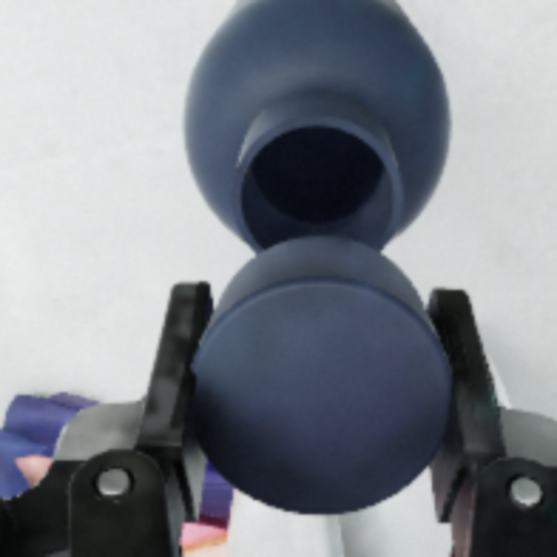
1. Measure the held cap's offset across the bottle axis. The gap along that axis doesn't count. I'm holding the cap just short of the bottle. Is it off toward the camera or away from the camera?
It's off away from the camera.

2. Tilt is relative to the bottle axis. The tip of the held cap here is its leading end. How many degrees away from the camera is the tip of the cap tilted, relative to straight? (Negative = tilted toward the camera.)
12°

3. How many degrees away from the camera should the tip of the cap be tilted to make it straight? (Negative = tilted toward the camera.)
-12°

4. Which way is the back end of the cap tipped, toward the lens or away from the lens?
Toward the lens
